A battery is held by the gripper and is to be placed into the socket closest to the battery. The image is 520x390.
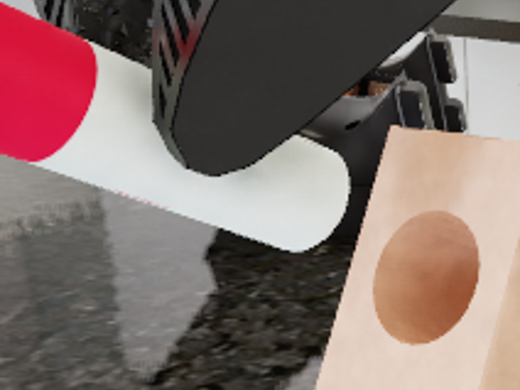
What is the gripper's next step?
Swing the battery's rear end 2 deg toward the bottom of the picture, pivoting on its leading end. Shift the battery 5.1 mm toward the bottom of the picture and 4.1 mm toward the viewer. Then slide it straight in.
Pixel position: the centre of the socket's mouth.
[425, 276]
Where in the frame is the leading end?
[310, 200]
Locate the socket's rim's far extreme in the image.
[377, 261]
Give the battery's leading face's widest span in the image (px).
109 px
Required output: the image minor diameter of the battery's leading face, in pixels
72 px
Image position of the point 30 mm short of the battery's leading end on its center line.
[92, 114]
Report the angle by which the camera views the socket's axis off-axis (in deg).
45 deg
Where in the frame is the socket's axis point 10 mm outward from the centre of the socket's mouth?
[372, 261]
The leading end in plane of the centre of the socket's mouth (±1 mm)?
no
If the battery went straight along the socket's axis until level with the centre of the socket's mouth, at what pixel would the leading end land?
[416, 236]
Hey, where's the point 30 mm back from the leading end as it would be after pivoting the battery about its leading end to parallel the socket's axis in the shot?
[90, 126]
